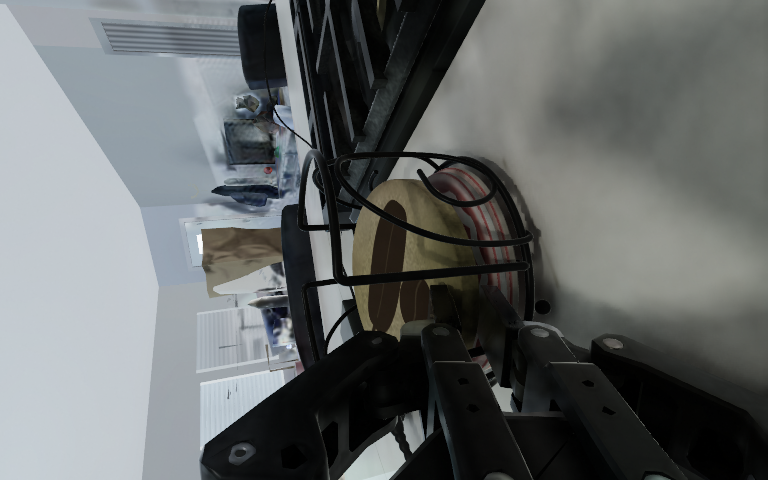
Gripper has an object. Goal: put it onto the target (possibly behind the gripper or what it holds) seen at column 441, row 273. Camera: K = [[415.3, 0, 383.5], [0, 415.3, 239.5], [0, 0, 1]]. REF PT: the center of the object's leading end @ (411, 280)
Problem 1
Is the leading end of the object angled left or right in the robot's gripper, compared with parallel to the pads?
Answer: right
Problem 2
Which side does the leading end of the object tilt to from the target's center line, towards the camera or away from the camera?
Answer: away
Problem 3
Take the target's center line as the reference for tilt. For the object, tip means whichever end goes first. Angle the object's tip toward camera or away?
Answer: toward
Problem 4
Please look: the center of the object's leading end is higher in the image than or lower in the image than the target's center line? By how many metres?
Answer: lower, 0.0014 m
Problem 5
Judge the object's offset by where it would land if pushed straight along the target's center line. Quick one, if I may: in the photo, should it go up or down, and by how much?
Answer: Up, 1.4 mm
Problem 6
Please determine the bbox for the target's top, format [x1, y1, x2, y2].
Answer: [405, 171, 499, 376]
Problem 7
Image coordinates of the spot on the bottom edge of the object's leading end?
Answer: (426, 382)
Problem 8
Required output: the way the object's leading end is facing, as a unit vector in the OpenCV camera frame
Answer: [0.87, -0.07, 0.48]
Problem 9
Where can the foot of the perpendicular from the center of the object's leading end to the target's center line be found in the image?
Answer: (411, 277)
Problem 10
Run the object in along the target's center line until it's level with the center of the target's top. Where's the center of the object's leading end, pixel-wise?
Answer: (441, 276)
